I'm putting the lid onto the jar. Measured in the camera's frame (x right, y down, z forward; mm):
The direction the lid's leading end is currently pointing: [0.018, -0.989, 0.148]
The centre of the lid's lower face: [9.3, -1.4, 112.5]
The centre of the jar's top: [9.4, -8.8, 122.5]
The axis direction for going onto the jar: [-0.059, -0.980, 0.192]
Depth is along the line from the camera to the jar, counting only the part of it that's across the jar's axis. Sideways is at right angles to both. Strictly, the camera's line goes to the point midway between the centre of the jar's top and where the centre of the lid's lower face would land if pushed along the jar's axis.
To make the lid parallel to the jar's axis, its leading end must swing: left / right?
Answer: left
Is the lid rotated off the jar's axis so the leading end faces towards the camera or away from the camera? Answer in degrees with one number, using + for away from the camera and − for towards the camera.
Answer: -2.1
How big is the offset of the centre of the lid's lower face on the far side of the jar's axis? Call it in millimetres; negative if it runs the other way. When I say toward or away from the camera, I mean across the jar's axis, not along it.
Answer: -8.4
